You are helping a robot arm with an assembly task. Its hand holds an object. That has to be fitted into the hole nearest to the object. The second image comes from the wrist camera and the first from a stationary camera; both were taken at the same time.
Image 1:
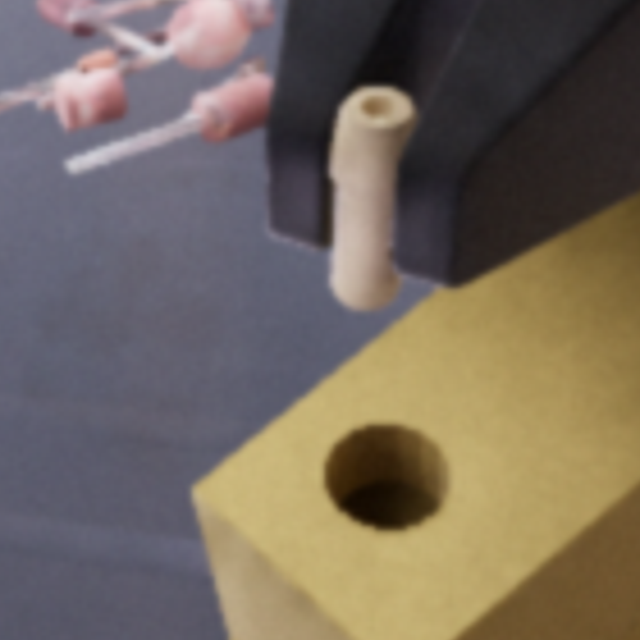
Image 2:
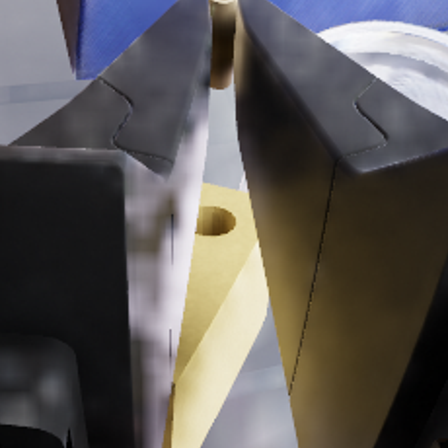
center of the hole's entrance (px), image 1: (386, 475)
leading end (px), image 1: (364, 291)
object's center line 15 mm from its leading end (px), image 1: (378, 113)
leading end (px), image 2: (219, 83)
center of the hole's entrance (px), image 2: (209, 220)
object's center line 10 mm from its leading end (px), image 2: (221, 28)
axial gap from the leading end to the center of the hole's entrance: 25.9 mm
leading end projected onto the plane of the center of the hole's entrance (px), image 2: (210, 218)
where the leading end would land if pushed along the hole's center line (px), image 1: (380, 480)
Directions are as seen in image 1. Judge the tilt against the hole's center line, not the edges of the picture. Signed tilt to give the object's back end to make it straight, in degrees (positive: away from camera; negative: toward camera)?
-9.9°
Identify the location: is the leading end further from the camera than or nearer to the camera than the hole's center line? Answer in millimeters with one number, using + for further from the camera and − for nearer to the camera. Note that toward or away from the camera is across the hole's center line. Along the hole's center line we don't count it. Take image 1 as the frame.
-0.4
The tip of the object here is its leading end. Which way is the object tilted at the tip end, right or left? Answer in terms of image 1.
Left
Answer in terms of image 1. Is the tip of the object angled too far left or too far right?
Too far left
